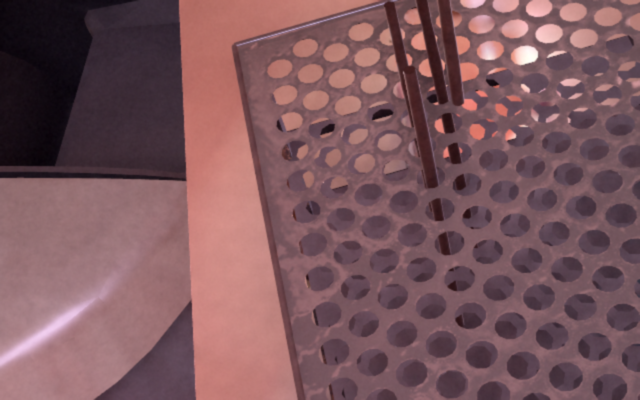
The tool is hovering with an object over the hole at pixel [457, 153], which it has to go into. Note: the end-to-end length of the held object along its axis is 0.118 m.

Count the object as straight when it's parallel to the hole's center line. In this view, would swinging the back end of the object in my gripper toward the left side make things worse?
No
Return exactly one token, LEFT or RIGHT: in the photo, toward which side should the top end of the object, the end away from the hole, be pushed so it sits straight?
LEFT
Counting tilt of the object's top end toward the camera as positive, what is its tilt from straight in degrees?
-3.7°
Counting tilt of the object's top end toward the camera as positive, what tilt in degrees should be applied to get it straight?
3.7°
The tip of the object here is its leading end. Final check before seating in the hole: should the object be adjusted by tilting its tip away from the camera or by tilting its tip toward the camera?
It should be adjusted by tilting its tip 3.7° away from the camera.
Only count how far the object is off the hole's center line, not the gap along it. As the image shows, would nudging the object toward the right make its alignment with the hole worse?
Yes
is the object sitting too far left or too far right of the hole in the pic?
too far right
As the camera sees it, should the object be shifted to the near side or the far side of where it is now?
the far side
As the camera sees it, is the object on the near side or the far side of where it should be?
the near side
